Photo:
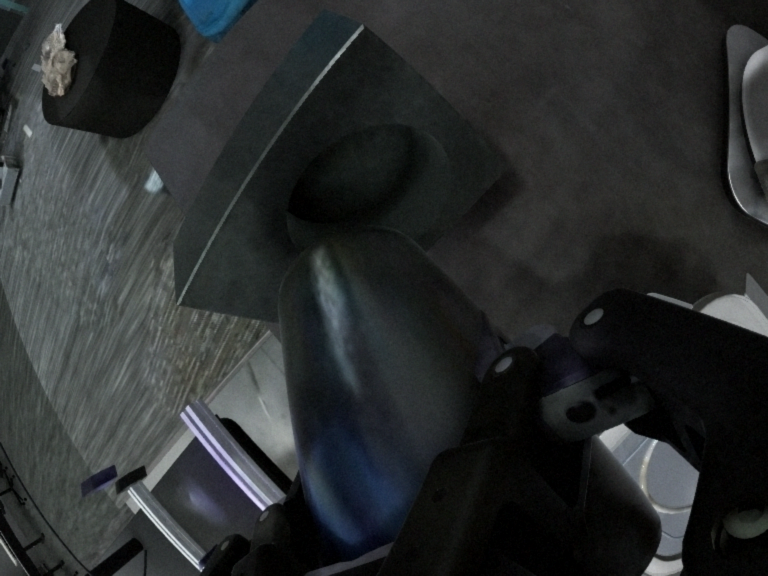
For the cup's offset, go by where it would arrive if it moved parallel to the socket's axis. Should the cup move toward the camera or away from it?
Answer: toward

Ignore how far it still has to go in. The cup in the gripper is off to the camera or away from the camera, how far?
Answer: Away from the camera, 10.1 mm.

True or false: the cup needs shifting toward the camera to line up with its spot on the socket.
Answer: True

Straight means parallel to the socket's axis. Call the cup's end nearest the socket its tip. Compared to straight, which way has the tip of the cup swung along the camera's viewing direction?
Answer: Away from the camera

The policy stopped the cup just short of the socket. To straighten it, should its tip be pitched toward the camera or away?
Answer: Its tip should be pitched toward the camera.

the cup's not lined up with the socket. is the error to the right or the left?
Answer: to the left

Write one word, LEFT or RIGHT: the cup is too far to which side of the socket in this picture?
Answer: LEFT
